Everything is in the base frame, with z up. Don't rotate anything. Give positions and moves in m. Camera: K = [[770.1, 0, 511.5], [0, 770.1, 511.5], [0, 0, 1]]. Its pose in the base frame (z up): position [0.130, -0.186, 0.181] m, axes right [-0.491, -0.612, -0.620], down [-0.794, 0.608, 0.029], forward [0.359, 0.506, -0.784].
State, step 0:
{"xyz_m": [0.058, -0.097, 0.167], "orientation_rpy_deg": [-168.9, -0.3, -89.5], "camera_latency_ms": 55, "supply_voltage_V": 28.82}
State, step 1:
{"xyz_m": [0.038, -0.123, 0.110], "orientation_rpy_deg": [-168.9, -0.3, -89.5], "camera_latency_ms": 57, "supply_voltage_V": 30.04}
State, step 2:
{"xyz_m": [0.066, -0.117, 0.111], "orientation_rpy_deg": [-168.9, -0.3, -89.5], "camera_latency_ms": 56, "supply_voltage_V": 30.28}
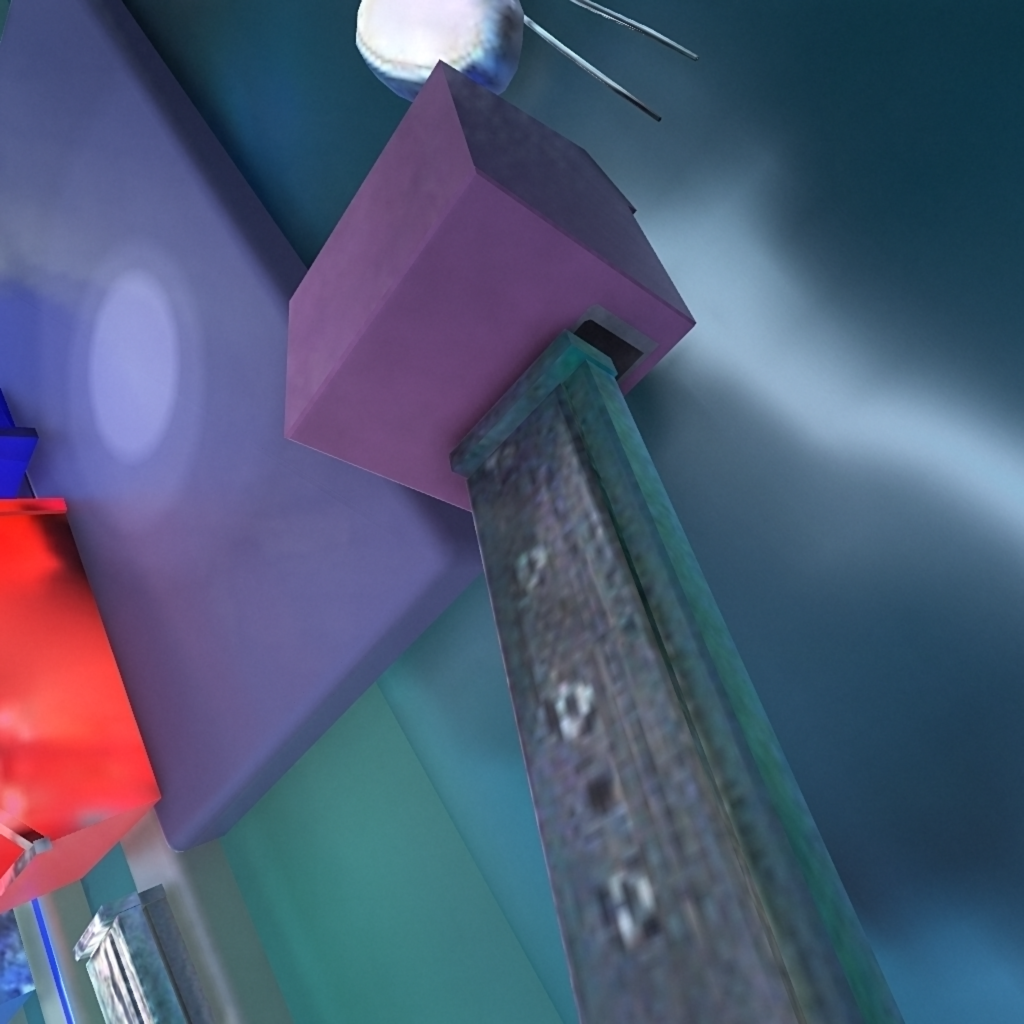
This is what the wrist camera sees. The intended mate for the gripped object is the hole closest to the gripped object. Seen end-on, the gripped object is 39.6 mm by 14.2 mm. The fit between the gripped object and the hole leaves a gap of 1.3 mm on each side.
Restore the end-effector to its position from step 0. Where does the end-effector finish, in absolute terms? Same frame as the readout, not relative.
[0.058, -0.097, 0.167]
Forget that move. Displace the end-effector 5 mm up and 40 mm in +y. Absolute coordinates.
[0.066, -0.077, 0.116]
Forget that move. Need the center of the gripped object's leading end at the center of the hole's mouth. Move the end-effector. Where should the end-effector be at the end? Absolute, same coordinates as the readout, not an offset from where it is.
[0.065, -0.120, 0.105]
